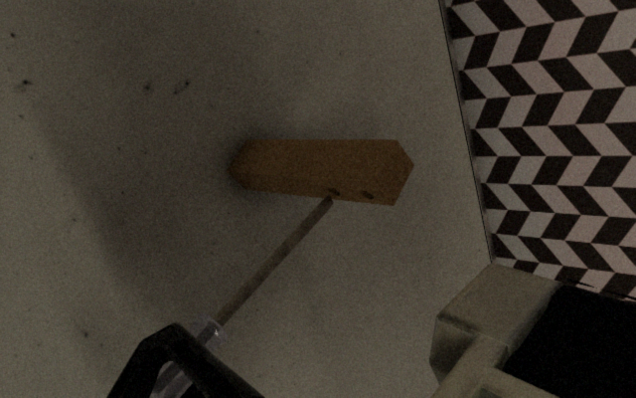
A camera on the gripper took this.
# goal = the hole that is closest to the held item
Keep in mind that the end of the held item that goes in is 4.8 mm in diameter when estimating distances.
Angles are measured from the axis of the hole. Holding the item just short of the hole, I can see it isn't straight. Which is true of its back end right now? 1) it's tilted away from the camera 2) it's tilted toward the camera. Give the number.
2
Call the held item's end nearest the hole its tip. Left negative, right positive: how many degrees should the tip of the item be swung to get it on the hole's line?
-11.8°
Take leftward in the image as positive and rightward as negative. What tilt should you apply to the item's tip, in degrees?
11.8°
